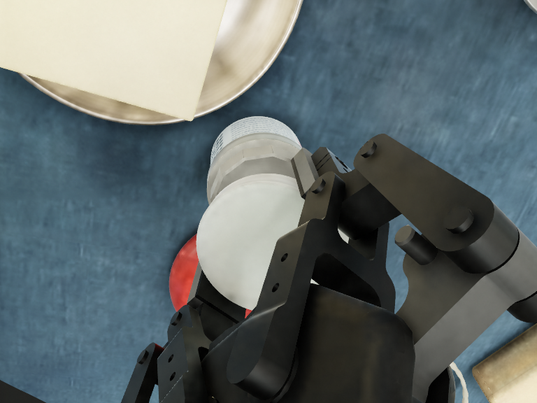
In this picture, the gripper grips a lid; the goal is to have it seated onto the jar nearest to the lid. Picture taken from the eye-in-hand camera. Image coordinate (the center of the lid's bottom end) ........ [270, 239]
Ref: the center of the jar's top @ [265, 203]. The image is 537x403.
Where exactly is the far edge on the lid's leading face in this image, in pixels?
[279, 298]
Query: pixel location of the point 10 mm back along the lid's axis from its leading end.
[266, 251]
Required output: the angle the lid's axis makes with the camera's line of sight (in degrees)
27°
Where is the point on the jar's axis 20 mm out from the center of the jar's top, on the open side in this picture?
[270, 229]
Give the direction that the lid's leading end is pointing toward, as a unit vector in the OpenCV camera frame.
[0.15, -0.35, 0.92]
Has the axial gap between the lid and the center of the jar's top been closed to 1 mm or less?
no
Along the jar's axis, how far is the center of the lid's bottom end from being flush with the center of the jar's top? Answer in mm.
25 mm
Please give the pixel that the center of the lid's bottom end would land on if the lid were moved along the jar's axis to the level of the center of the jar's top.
[264, 206]
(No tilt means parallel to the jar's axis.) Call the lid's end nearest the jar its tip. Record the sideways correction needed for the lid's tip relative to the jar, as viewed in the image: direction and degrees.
Left, 13°
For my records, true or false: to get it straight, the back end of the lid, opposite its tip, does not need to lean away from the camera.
False
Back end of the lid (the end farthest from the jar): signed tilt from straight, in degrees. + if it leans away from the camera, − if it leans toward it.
-11°
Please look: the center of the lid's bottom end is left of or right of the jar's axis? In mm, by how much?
0 mm
